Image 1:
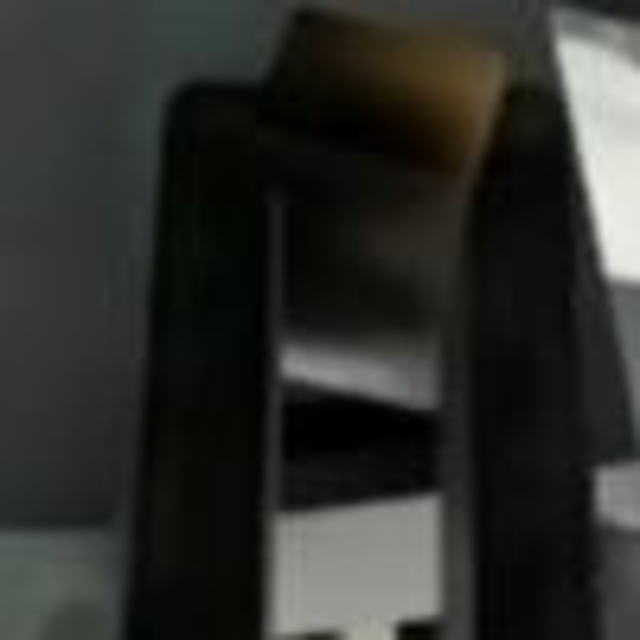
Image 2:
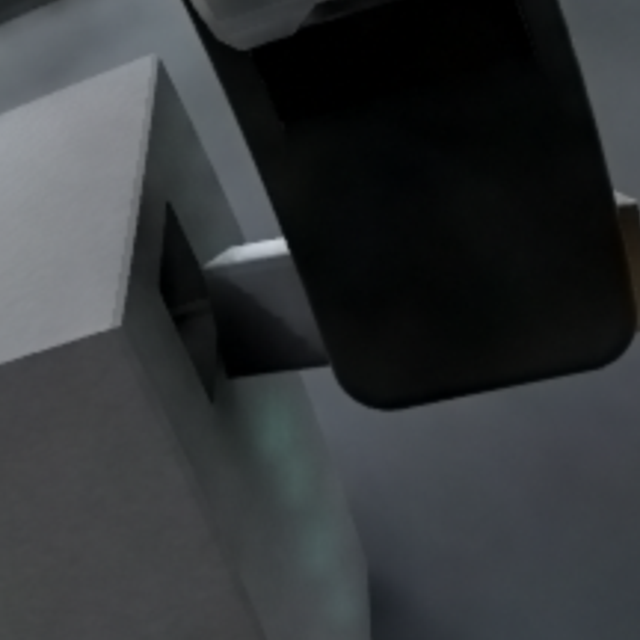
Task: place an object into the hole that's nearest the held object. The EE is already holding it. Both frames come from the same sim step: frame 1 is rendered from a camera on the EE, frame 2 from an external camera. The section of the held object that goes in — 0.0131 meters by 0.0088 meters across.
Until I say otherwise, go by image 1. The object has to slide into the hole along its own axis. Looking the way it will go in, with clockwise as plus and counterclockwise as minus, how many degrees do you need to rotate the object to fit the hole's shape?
-23°
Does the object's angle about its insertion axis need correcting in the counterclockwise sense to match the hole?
Yes.
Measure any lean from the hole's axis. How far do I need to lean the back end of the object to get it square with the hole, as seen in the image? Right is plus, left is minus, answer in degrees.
-4°
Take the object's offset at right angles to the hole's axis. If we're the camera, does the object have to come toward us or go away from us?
toward us
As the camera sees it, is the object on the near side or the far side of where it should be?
the far side
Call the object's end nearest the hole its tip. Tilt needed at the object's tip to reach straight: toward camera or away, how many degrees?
Away, 6°
